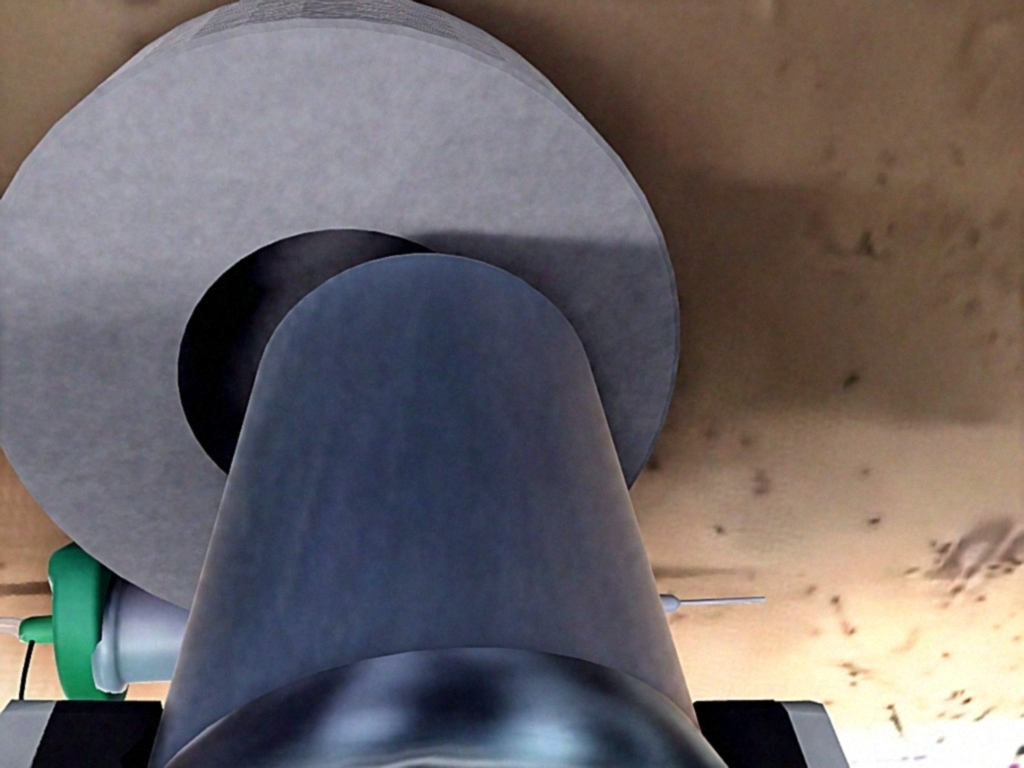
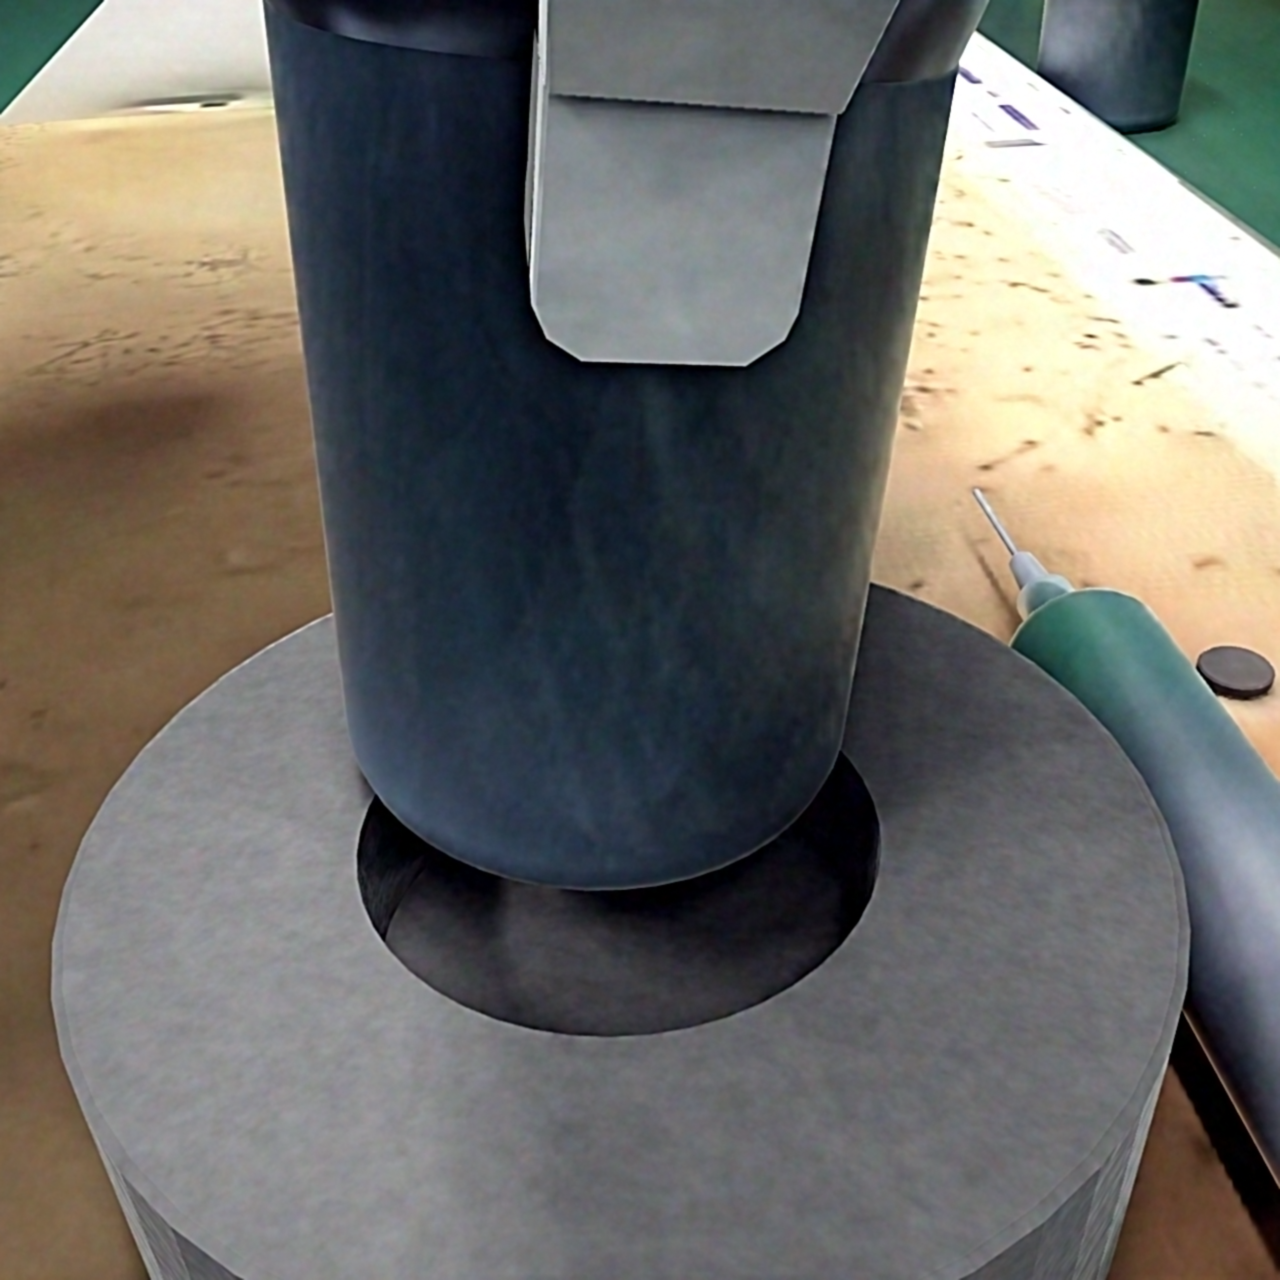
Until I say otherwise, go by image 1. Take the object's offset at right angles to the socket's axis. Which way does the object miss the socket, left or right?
right
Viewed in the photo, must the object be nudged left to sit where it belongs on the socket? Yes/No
Yes
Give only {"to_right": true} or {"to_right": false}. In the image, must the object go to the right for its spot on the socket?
{"to_right": false}
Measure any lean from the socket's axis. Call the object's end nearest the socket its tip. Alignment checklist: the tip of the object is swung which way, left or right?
right
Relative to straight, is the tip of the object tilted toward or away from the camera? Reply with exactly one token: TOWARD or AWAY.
TOWARD
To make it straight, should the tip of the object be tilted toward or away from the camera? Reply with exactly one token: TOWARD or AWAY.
AWAY
